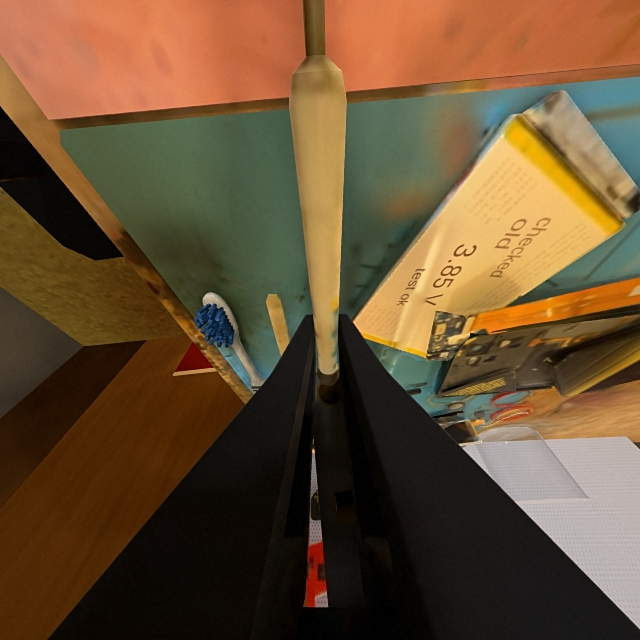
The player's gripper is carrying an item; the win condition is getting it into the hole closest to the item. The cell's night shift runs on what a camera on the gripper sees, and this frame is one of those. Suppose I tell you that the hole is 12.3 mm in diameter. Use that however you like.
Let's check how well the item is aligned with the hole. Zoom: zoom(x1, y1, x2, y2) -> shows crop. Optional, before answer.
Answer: zoom(290, 340, 390, 440)
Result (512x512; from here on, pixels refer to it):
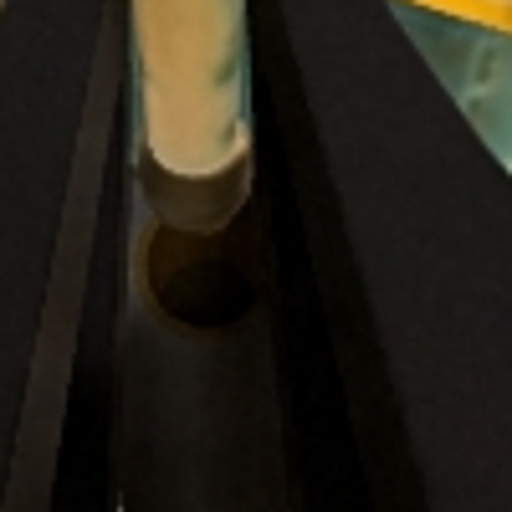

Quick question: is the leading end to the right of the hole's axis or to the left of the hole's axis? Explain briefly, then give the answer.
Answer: Leading end at (194, 193), hole at (205, 263)
Gap along the axis ≈ 3.7 mm
Pushed straight in, it lands at (195, 204)
Its miss has a component of 8.2 px left
Scale that way ≈ 9.54 px/mm
Offset = 8.2 / 9.54 = 0.9 mm
So: left

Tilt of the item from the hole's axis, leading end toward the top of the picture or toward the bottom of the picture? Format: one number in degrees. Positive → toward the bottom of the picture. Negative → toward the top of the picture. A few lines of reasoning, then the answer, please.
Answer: Leading end at (194, 193)
30 mm back along its center line: (188, 39)
If it were straight, that would be at (188, 76)
The difference has a component of 38.0 px toward the top of the picture
At about 11.65 px/mm, that's 38.0 / 11.65 = 3.3 mm
Its tail end leans asin(3.3 / 30) = 6° that way, so its leading end points toward the bottom of the picture
So: 6

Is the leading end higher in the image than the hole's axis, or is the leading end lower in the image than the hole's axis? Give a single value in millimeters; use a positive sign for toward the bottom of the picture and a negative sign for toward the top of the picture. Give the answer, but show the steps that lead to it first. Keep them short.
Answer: Leading end at (194, 193), hole at (205, 263)
Gap along the axis ≈ 3.7 mm
Pushed straight in, it lands at (195, 204)
Its miss has a component of 59.6 px toward the top of the picture
Scale that way ≈ 9.74 px/mm
Offset = 59.6 / 9.74 = 6.1 mm
So: -6.1

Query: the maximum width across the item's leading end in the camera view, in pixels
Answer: 94

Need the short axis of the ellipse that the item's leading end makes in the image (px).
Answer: 89

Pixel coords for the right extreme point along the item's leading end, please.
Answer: (241, 193)

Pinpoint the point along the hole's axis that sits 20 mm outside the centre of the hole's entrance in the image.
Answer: (203, 206)

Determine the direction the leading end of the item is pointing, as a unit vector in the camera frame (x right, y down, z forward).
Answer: [0.05, 0.64, 0.76]
